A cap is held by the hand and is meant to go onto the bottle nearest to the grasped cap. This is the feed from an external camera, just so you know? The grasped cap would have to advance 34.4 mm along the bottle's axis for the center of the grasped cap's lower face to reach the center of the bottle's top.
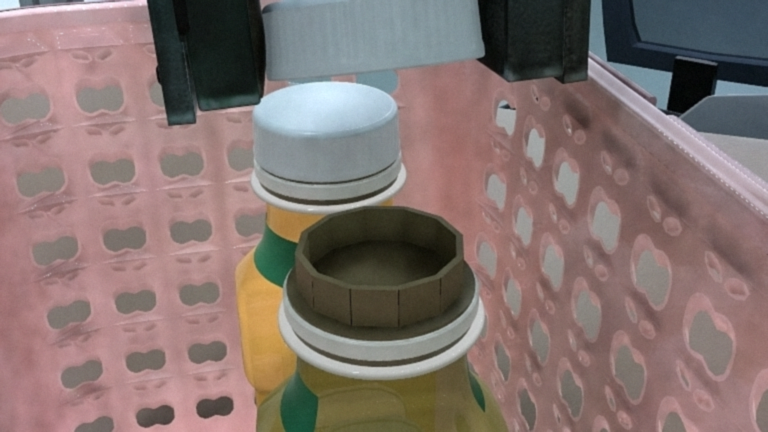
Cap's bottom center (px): [375, 68]
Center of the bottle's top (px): [380, 243]
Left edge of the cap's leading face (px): [268, 80]
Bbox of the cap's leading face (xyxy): [267, 56, 484, 81]
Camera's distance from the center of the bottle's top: 16.3 cm
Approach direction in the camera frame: [0.01, 0.88, 0.48]
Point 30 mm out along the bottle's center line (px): [378, 98]
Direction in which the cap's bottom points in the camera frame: [0.11, 0.97, 0.21]
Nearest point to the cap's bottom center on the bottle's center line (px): [377, 74]
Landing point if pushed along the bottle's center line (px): [378, 234]

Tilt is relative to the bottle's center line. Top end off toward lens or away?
away

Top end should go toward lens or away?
toward

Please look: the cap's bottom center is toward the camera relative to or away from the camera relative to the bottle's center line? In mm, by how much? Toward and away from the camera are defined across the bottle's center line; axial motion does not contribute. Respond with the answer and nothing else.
Away, 3.4 mm

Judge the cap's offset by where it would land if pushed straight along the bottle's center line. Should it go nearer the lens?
Yes
